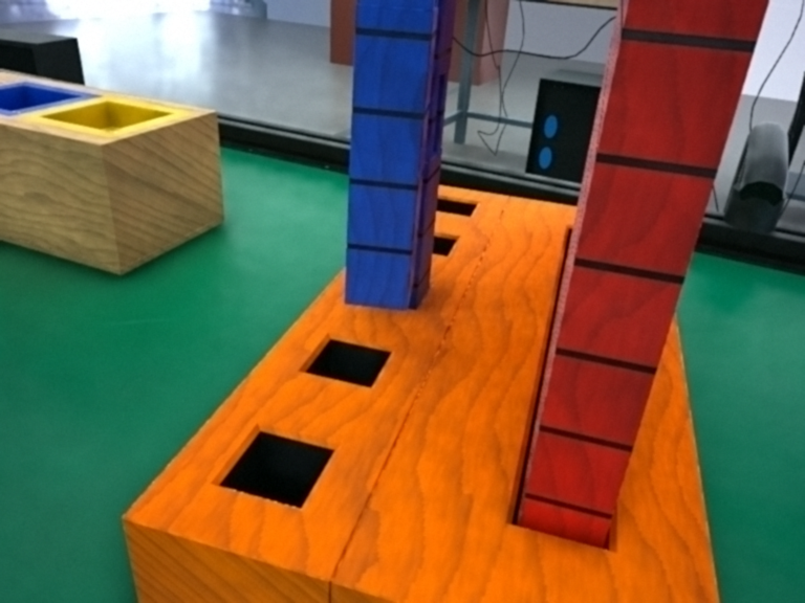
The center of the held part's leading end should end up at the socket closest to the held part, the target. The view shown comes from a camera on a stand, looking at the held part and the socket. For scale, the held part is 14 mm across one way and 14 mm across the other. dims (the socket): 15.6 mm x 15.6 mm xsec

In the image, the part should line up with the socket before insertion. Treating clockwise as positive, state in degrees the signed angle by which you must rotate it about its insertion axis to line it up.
+10°
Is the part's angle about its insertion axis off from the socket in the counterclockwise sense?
Yes.
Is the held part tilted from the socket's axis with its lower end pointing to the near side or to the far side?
near side
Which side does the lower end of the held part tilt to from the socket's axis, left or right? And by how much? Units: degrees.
1° left
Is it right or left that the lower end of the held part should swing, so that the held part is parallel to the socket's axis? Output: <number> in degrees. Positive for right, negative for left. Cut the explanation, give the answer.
1
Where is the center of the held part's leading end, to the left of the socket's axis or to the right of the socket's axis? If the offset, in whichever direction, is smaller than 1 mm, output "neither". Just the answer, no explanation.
right
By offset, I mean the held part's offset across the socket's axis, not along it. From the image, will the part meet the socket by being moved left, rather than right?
Yes
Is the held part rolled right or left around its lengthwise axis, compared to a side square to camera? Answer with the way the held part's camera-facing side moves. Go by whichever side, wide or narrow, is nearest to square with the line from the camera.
left
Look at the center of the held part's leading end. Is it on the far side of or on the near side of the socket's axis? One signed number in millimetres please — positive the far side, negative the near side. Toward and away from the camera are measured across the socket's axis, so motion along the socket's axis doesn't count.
8.2
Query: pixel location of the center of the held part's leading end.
(379, 294)
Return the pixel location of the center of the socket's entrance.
(349, 358)
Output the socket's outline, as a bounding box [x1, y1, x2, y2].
[301, 333, 394, 386]
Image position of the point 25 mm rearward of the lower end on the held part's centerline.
(386, 188)
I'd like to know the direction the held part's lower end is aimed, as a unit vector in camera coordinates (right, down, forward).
[-0.08, 0.89, 0.45]
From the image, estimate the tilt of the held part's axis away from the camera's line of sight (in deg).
64
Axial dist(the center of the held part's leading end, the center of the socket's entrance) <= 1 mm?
no
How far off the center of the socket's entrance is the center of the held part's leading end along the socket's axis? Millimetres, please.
12.5 mm
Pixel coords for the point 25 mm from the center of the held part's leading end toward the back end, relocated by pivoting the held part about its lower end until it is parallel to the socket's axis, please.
(385, 190)
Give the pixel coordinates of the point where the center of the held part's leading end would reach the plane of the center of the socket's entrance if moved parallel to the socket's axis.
(377, 340)
